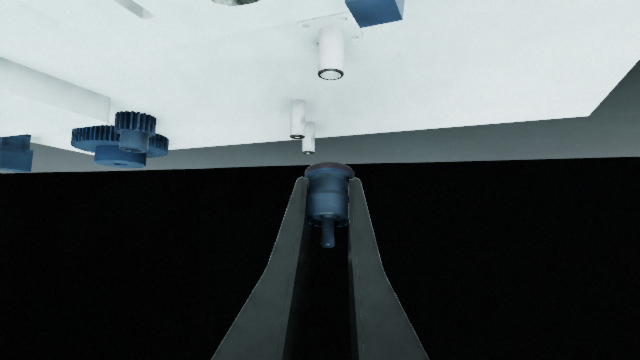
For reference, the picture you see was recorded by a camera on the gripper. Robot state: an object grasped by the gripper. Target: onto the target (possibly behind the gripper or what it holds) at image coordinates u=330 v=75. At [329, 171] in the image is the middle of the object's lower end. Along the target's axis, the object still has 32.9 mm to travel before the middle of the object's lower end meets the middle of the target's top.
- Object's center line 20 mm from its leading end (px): [327, 240]
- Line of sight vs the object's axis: 65.7 deg
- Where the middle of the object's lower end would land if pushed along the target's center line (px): [331, 62]
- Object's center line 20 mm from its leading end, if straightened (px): [328, 242]
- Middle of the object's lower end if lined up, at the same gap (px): [329, 176]

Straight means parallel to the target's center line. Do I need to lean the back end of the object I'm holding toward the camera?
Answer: No.

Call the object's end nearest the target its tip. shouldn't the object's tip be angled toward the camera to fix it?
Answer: yes

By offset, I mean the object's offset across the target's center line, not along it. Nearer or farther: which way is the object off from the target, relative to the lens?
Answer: Nearer
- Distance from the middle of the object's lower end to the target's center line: 0.0097 m
